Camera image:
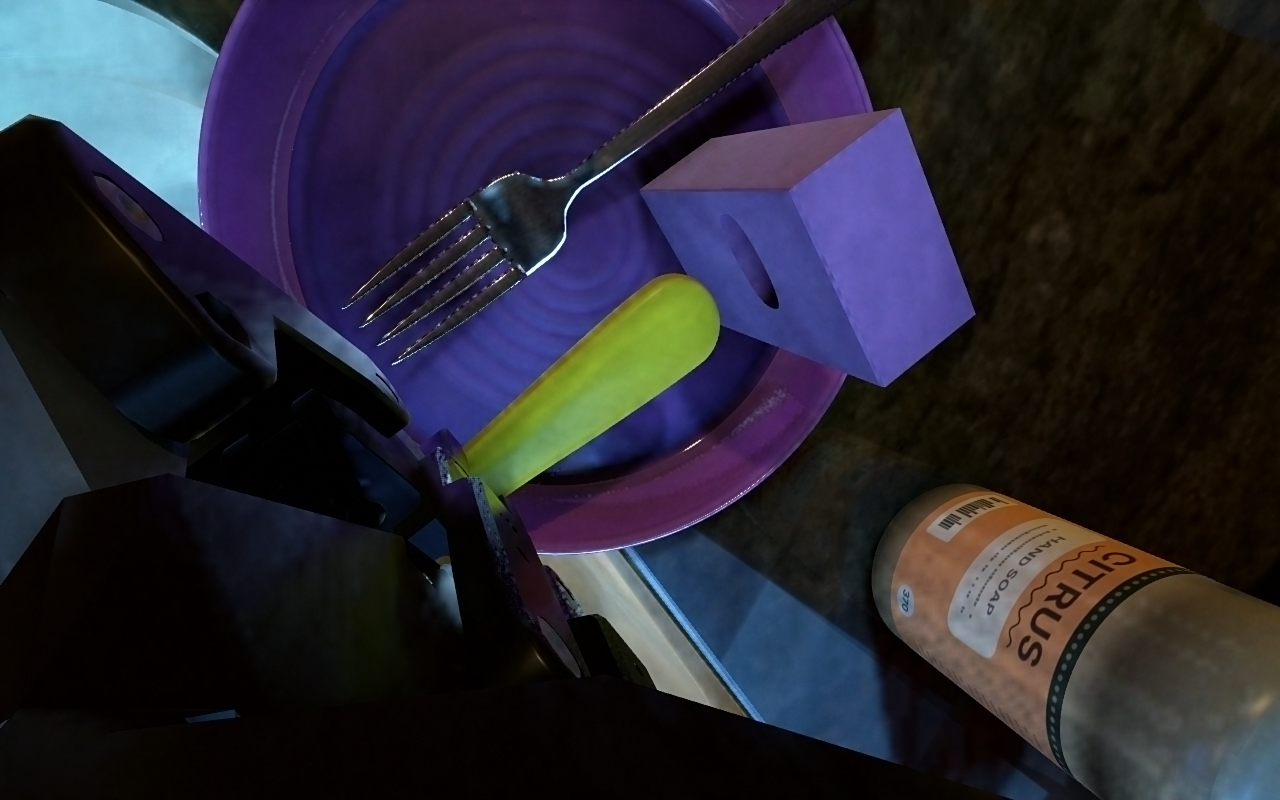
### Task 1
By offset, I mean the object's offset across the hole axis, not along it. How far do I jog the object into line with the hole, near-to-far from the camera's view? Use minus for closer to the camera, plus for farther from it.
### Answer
+5.3 mm
